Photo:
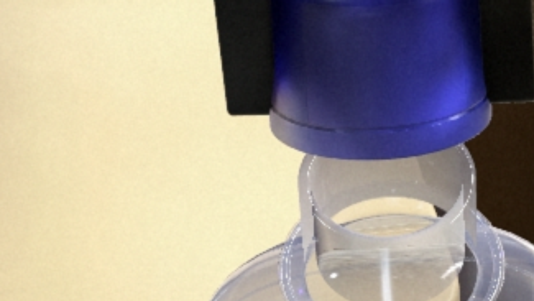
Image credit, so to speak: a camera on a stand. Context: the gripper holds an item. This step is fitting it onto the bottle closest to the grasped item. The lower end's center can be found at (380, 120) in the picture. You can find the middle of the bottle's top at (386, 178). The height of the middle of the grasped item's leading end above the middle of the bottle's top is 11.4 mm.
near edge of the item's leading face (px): (382, 161)
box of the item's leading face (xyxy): [270, 82, 491, 161]
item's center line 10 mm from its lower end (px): (377, 52)
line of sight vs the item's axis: 69°
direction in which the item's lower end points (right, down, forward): [0.07, 0.91, 0.40]
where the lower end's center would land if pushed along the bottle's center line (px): (383, 175)
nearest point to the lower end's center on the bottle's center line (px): (383, 123)
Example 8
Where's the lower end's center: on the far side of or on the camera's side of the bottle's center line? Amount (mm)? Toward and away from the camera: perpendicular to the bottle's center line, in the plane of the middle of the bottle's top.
0.5 mm to the far side
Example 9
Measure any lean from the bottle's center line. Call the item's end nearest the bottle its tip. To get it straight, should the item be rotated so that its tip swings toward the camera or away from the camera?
Away from the camera
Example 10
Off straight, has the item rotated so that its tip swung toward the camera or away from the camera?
Toward the camera
